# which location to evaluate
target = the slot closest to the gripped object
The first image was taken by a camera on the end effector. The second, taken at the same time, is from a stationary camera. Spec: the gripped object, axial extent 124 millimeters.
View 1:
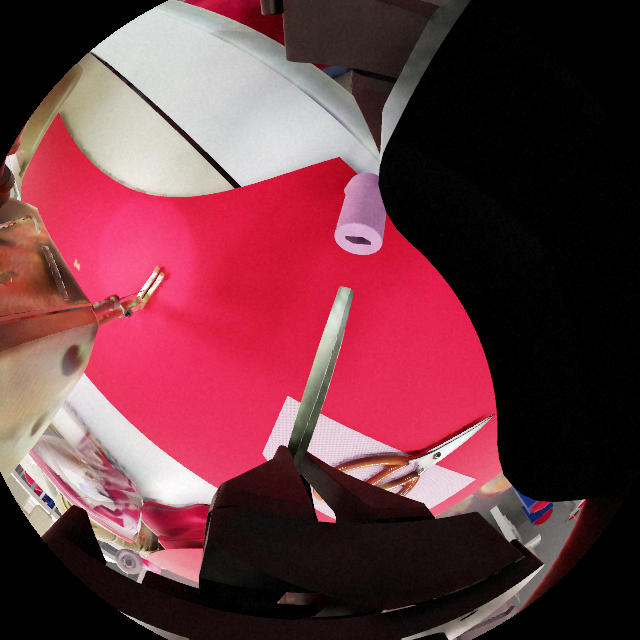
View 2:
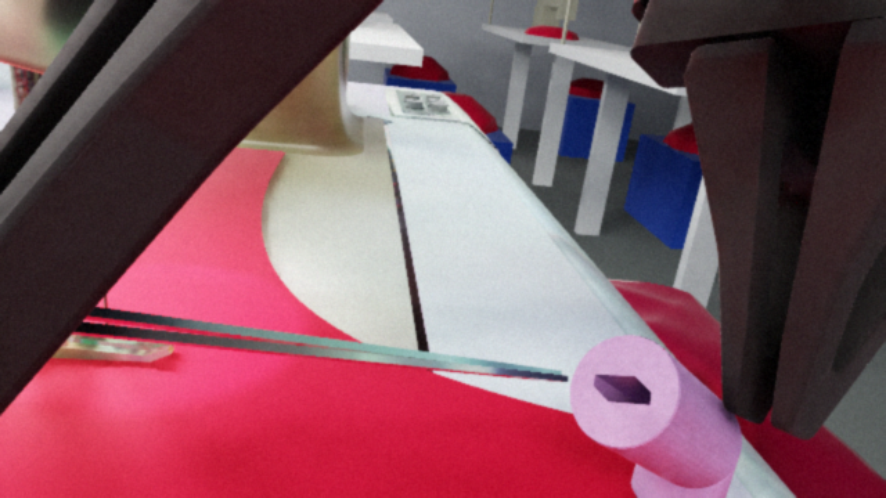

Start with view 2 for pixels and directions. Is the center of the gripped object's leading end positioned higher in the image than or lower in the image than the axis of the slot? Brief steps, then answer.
Leading end at (554, 376), slot at (621, 389)
Gap along the axis ≈ 23.7 mm
Pushed straight in, it lands at (612, 412)
Its miss has a component of 21.2 px down in the image
Scale that way ≈ 4.94 px/mm
Offset = 21.2 / 4.94 = 4.3 mm
Answer: lower
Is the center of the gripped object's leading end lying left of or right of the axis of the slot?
left
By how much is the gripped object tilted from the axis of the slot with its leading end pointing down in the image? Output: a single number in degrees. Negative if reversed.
-11
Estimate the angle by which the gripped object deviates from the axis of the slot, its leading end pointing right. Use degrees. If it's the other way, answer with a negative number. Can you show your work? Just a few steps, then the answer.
Leading end at (554, 376)
50 mm back along its center line: (304, 346)
If it were straight, that would be at (355, 250)
The difference has a component of 57.9 px left
At about 6.36 px/mm, that's 57.9 / 6.36 = 9.1 mm
Its back end leans asin(9.1 / 50) = 10° that way, so its leading end points right
Answer: 10
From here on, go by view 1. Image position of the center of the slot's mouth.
(358, 240)
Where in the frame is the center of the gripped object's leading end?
(347, 288)
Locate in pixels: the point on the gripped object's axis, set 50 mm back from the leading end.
(314, 396)
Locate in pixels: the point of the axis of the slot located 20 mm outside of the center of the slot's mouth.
(350, 275)
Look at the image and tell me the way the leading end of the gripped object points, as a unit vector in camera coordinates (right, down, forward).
[0.29, -0.95, 0.07]
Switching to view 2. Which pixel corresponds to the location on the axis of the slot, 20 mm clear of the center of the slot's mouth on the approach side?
(575, 356)
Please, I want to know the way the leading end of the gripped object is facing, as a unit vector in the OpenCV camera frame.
[0.72, 0.20, 0.66]
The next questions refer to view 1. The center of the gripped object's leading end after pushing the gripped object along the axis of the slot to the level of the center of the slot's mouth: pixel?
(356, 246)
